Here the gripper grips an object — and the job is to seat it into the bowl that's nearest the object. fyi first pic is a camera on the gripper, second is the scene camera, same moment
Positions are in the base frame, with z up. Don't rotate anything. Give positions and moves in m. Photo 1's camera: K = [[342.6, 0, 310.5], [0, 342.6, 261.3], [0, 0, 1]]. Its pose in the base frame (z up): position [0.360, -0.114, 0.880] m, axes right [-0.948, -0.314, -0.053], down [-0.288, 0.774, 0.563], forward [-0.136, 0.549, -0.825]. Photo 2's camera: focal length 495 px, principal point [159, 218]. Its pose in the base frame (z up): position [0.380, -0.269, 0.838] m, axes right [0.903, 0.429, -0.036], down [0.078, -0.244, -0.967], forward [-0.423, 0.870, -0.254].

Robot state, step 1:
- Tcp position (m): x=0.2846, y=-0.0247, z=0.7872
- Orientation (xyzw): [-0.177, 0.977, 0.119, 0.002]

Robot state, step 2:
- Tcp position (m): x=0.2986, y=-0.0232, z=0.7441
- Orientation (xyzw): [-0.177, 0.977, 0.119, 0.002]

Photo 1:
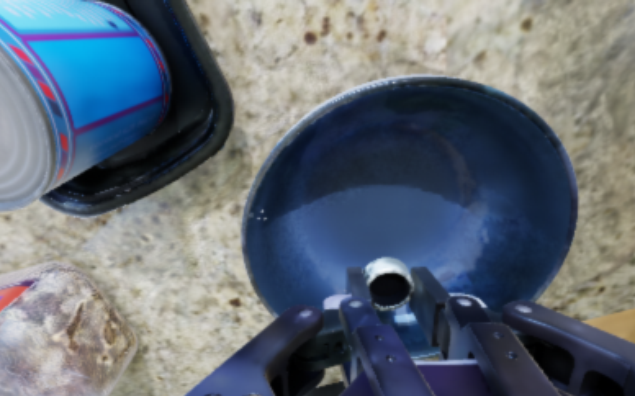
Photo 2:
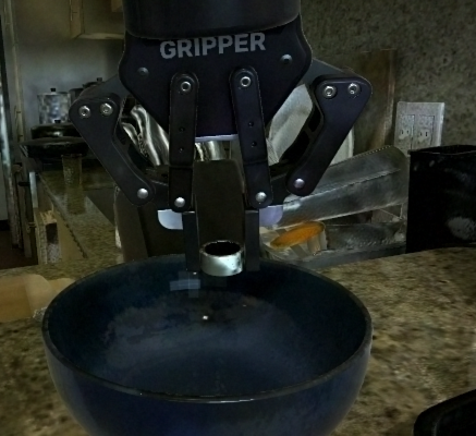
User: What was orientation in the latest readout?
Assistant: [-0.177, 0.977, 0.119, 0.002]
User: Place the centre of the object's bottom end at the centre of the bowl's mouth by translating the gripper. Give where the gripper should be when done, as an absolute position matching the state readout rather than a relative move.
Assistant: x=0.2866, y=-0.0241, z=0.7208
